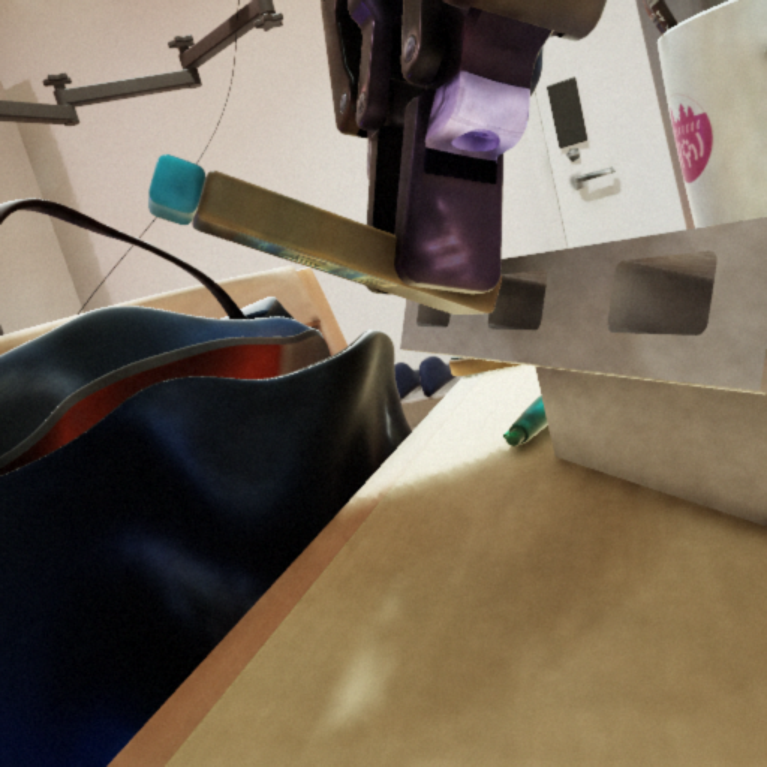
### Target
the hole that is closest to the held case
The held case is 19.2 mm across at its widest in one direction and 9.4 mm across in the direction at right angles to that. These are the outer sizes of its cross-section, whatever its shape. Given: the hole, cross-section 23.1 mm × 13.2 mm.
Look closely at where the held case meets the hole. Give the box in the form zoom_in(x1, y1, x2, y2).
zoom_in(150, 0, 600, 450)
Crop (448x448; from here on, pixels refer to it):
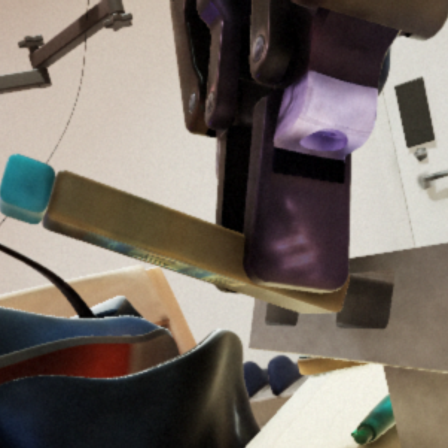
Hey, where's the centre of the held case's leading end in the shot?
(327, 295)
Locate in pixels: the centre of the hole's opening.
(363, 300)
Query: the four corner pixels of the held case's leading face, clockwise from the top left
(314, 278), (354, 272), (343, 314), (304, 315)
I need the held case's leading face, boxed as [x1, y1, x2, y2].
[304, 272, 354, 315]
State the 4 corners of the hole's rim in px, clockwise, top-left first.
(342, 274), (396, 268), (387, 329), (335, 327)
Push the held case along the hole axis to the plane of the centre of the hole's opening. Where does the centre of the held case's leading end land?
(355, 299)
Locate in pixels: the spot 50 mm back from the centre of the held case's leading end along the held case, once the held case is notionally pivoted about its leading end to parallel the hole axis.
(116, 260)
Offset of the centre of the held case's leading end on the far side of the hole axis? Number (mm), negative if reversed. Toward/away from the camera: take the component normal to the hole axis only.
3
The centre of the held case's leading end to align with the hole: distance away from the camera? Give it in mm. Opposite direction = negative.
-3
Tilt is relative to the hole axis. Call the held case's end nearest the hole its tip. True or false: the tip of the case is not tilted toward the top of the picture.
True
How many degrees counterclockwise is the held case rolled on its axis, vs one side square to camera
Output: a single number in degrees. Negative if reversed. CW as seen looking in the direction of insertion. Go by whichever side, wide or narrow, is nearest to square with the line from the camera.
11
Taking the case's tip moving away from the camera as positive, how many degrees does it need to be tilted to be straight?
2°
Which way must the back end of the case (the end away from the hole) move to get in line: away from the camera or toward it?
Toward it
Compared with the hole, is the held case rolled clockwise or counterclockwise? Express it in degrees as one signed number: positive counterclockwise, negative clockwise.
1
